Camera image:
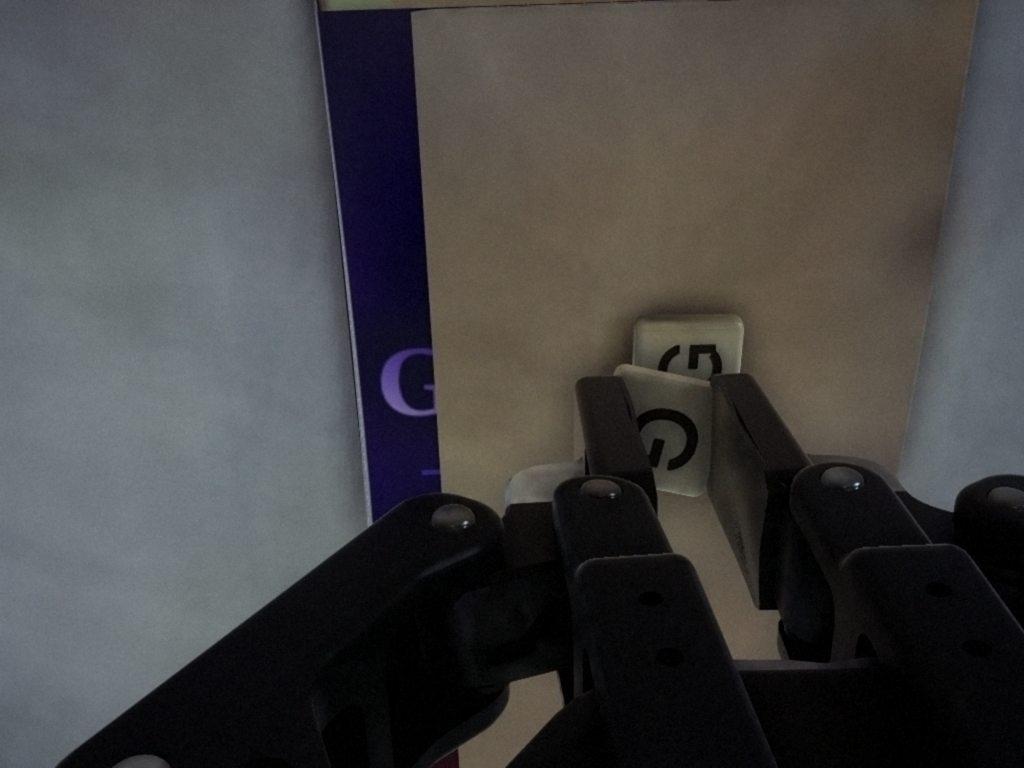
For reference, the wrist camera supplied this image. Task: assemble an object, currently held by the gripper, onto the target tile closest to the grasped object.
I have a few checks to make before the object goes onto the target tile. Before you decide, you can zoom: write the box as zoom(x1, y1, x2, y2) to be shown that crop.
zoom(440, 260, 770, 590)
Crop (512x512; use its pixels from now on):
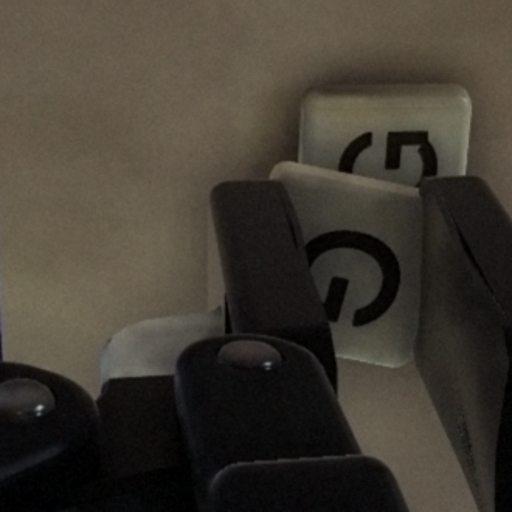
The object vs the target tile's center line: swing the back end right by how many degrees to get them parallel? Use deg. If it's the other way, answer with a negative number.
-4.3
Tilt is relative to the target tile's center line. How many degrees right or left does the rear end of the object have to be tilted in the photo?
4.3° left.
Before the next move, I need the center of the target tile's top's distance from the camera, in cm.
19.1 cm
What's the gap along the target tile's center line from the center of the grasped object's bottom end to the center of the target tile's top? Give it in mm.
14.7 mm
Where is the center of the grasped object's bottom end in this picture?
(337, 258)
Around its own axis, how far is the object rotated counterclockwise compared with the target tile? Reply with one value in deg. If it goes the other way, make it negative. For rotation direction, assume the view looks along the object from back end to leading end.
-13.6
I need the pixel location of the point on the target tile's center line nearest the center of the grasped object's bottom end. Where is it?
(407, 234)
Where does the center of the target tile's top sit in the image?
(384, 173)
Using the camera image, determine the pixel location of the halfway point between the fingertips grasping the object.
(340, 267)
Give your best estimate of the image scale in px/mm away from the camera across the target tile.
7.6
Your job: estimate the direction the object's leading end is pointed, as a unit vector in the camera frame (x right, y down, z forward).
[-0.03, -0.30, 0.95]
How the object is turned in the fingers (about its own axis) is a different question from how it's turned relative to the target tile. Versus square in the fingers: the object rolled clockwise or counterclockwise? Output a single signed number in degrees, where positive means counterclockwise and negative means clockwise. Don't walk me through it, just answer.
-14.2
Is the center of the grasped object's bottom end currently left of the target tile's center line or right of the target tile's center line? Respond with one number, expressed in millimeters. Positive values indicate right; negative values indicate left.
-7.9
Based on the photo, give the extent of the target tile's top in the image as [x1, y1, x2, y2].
[298, 96, 475, 248]
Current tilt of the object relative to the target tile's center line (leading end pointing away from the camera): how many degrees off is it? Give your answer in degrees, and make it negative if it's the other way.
+9.1
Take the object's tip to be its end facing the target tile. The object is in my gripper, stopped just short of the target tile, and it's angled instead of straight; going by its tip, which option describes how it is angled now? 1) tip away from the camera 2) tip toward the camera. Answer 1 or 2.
1
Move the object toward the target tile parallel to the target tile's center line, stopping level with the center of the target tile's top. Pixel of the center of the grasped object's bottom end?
(320, 195)
